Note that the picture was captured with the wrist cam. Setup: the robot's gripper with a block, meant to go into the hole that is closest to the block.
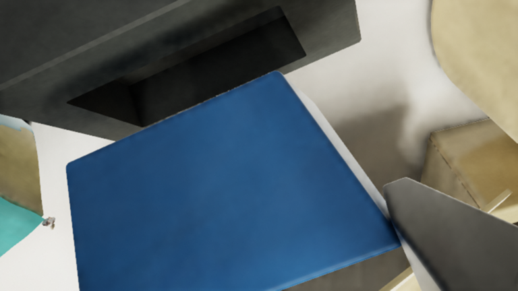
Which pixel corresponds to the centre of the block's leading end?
(203, 128)

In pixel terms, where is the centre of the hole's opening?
(199, 76)

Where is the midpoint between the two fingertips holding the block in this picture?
(259, 264)

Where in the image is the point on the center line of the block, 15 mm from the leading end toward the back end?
(233, 209)

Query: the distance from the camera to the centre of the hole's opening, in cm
11.9 cm

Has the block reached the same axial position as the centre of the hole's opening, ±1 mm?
no

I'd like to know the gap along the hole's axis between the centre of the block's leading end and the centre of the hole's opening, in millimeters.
13.9

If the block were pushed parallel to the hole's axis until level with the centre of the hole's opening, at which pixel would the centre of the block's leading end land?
(177, 56)

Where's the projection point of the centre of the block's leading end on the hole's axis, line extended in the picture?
(222, 139)

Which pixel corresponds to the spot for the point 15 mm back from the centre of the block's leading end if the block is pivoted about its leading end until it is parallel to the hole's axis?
(233, 209)

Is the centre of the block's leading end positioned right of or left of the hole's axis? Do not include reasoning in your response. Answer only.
left

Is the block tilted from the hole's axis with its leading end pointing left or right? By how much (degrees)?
0°

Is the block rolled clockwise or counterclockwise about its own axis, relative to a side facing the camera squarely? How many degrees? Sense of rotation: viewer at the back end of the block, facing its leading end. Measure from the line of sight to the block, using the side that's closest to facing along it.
16° counterclockwise

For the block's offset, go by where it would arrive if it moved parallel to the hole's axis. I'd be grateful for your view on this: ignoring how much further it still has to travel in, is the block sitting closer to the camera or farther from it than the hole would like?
closer

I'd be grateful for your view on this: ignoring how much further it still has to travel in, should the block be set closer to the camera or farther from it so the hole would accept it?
farther

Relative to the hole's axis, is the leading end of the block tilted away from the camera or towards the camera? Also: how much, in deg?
2° towards

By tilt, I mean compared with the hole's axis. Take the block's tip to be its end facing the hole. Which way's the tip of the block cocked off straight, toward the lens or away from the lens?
Toward

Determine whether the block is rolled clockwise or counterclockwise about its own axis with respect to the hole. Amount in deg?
2° counterclockwise

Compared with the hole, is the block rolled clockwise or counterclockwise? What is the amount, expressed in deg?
2° counterclockwise

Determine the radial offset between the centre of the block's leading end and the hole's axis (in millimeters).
14.8
